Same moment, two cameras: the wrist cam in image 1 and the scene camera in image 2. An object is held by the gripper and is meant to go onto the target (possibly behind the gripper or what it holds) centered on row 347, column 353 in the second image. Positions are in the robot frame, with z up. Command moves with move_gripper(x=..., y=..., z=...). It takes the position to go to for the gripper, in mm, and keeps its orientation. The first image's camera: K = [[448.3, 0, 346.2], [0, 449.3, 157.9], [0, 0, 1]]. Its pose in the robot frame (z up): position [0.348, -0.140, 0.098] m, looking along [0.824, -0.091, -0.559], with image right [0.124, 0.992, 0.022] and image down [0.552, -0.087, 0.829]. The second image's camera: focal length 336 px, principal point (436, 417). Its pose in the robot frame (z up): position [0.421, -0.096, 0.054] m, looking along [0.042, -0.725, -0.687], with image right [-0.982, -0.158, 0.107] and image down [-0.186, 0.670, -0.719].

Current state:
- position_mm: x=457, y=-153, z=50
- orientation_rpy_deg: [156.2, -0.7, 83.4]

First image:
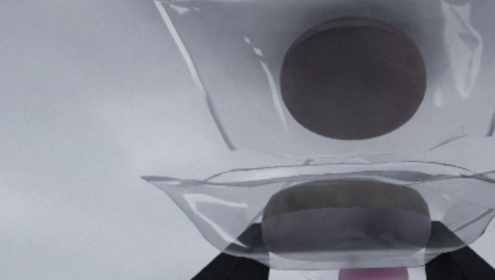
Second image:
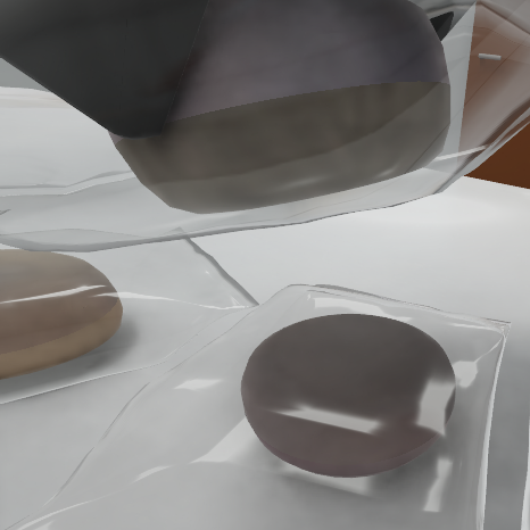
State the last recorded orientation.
[156.2, -0.7, 83.4]
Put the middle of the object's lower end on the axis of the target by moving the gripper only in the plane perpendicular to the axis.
move_gripper(x=452, y=-149, z=50)
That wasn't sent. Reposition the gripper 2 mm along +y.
move_gripper(x=457, y=-151, z=50)
